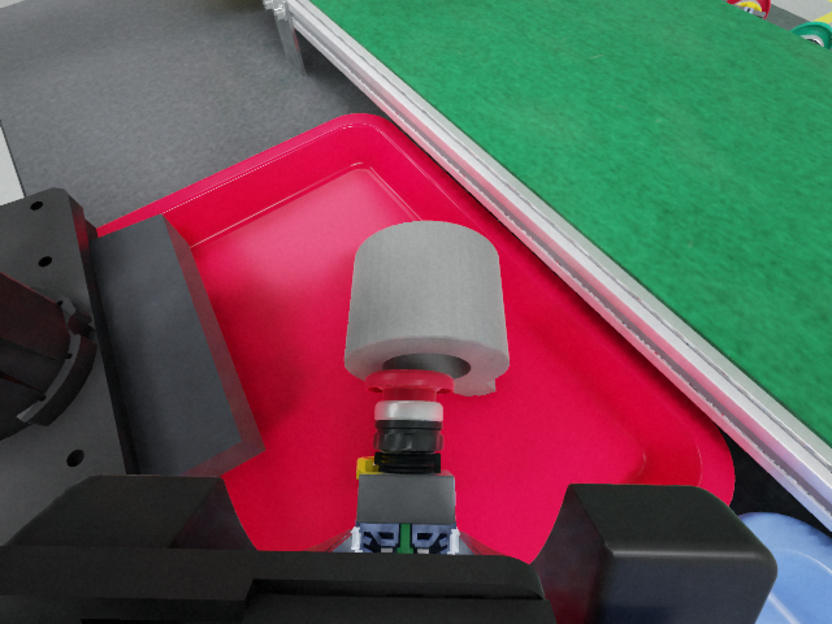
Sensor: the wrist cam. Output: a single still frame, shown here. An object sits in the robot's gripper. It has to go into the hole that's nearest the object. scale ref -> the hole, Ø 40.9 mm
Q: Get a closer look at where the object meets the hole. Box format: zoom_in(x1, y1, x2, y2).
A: zoom_in(320, 314, 630, 624)
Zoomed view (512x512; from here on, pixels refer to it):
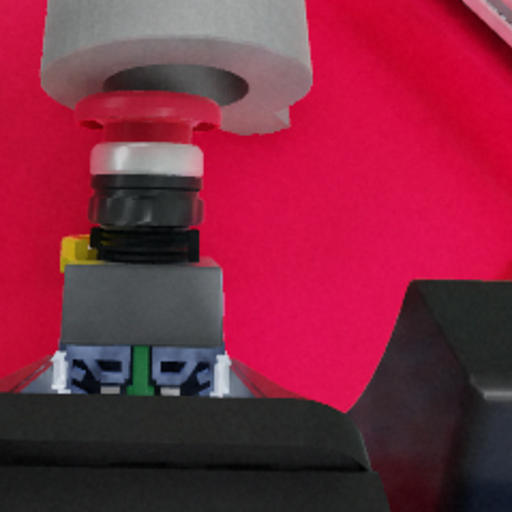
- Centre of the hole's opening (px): (175, 90)
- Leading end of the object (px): (148, 96)
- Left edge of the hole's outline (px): (102, 89)
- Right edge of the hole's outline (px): (249, 91)
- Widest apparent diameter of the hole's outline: 147 px
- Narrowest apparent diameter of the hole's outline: 48 px
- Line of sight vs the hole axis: 71°
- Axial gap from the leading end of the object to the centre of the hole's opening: 3.4 mm
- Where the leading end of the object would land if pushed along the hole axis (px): (148, 83)

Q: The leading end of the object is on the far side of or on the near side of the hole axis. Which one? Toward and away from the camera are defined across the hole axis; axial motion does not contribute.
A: Near side

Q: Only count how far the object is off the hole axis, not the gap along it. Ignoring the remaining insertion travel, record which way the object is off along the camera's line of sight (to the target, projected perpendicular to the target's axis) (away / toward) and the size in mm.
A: Toward, 5.0 mm

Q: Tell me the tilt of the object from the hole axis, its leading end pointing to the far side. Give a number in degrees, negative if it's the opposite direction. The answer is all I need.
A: -9

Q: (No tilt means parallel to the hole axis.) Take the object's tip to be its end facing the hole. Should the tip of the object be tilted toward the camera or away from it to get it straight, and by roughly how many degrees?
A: Away from the camera, 9°

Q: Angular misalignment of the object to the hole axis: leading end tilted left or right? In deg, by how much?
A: 0°

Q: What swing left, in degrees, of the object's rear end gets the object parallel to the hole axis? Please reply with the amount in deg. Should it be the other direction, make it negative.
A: 0
